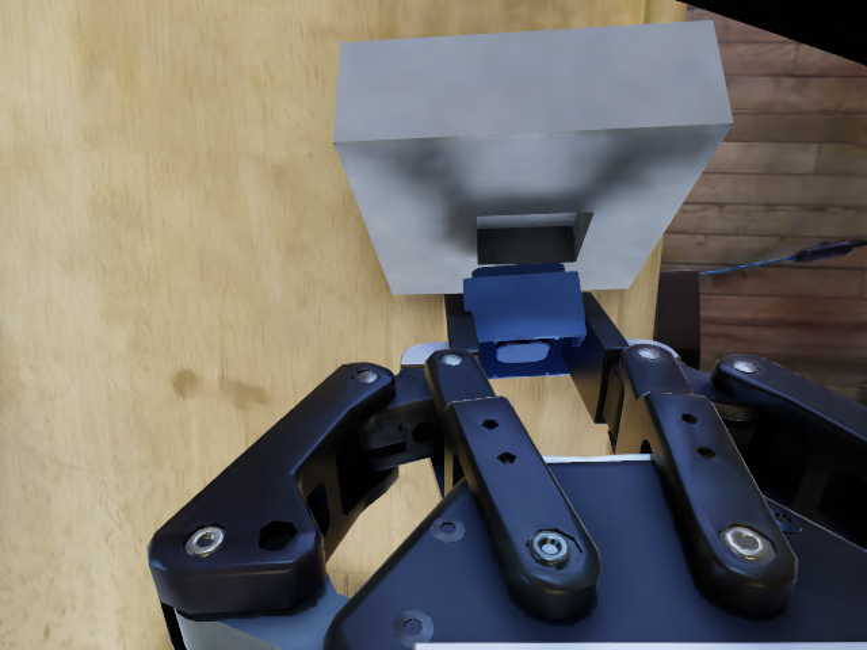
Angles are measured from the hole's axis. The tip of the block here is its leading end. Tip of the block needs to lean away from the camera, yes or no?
No
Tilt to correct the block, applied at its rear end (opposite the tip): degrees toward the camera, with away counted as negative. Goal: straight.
-6°
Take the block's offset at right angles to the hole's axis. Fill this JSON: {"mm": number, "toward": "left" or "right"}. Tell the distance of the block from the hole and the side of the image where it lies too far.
{"mm": 5.0, "toward": "left"}
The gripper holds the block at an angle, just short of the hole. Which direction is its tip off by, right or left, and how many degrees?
Left, 3 degrees
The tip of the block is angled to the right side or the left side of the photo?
It is angled to the left side.
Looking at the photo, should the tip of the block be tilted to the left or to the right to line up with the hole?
To the right.
